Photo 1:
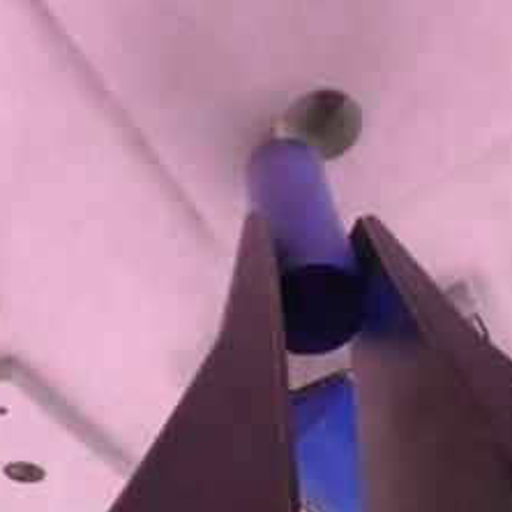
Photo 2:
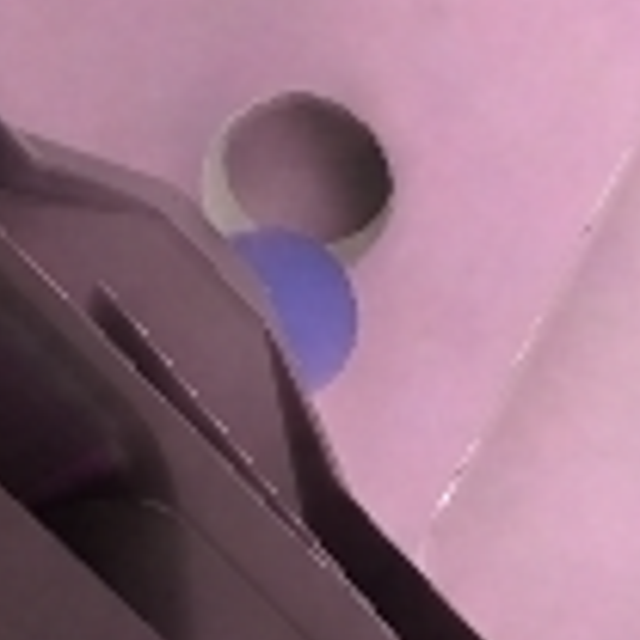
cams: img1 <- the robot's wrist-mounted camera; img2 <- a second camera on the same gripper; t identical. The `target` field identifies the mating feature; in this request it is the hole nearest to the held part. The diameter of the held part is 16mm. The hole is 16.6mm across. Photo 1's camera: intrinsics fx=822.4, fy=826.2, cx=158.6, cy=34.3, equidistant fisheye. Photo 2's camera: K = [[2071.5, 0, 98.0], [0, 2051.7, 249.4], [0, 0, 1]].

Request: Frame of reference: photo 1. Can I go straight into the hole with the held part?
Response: No. Tilt the held part's tail end 13.1° further from the camera, pivoting on its leading end. Move the held part 10 mm to the right and 5 mm nearer to the camera. Then slide it straight in.

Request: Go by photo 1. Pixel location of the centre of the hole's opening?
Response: (320, 126)

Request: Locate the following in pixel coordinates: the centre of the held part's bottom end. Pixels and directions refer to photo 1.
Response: (283, 174)

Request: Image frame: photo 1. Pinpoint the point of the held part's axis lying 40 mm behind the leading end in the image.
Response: (307, 281)

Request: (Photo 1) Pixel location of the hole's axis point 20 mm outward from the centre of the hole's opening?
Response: (340, 188)

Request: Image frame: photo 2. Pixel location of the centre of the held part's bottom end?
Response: (271, 315)

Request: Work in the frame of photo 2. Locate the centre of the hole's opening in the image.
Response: (296, 188)

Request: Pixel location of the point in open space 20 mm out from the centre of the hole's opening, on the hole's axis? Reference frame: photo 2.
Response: (271, 236)

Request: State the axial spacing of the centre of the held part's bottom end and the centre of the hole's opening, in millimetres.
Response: 5 mm

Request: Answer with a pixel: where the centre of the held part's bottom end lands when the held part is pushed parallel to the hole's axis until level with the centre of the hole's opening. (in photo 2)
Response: (277, 301)

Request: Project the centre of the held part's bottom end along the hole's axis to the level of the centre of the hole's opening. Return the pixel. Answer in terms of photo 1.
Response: (279, 160)
